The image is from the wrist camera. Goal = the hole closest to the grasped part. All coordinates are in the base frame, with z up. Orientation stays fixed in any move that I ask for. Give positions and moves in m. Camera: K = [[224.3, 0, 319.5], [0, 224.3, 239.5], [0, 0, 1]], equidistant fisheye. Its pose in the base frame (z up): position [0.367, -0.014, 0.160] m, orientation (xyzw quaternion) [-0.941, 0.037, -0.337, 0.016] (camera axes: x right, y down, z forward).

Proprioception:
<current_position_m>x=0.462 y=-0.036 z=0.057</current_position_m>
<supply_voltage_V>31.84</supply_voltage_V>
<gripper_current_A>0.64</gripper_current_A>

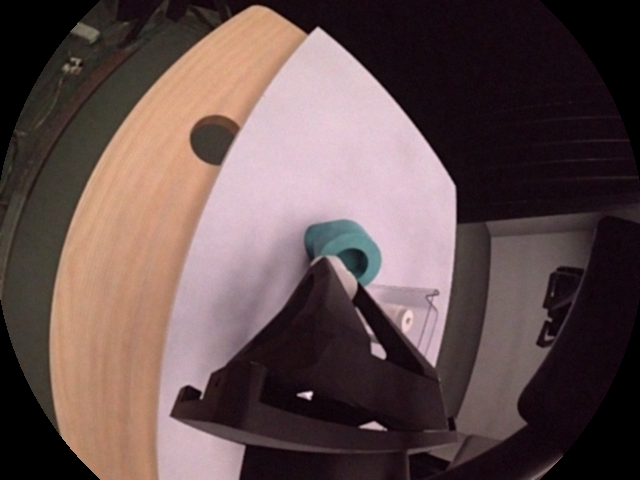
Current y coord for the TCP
-0.036 m

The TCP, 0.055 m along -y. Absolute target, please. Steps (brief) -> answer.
Now at x=0.462 y=-0.036 z=0.057
Move by x=0.000 y=-0.055 z=0.000
x: 0.462 + 0.000 = 0.462
y: -0.036 - 0.055 = -0.091
z: 0.057 + 0.000 = 0.057
Final answer: x=0.462 y=-0.091 z=0.057

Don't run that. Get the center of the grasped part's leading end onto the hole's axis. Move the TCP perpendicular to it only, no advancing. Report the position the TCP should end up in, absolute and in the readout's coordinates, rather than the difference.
x=0.476 y=-0.035 z=0.067
